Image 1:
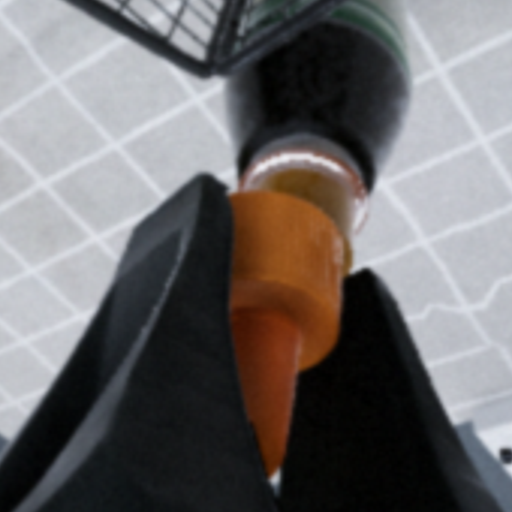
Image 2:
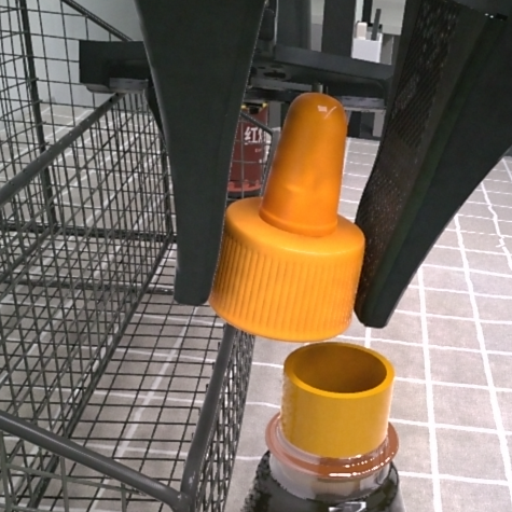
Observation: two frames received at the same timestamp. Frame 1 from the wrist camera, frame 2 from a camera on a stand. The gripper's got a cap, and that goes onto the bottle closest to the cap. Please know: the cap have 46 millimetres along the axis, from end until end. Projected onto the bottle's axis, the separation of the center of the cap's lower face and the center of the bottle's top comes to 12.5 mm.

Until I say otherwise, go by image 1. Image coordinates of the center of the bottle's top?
(295, 256)

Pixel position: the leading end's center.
(261, 247)

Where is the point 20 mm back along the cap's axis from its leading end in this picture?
(254, 333)

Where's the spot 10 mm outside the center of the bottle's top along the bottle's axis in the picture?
(290, 289)

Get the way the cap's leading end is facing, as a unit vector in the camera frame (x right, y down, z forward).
[0.06, -0.67, 0.74]

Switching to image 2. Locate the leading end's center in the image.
(280, 306)

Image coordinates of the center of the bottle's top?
(339, 368)

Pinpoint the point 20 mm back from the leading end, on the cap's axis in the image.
(296, 221)

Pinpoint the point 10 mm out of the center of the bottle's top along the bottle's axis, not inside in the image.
(343, 329)

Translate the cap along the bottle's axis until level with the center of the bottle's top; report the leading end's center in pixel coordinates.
(278, 356)

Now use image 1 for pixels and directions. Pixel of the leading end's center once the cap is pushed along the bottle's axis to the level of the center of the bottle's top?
(268, 207)

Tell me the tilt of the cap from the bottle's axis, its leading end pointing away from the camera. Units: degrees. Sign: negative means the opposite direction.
-5.6

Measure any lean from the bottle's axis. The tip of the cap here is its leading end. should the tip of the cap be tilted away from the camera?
yes

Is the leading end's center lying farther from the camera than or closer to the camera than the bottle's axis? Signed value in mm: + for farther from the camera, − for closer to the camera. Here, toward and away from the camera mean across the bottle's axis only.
-12.5

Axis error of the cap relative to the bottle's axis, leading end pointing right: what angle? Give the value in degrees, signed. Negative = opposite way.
-4.3

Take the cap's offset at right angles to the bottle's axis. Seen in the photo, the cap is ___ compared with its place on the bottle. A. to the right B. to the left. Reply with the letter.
B

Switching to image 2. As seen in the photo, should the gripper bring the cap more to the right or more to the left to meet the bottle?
It should bring it more to the right.
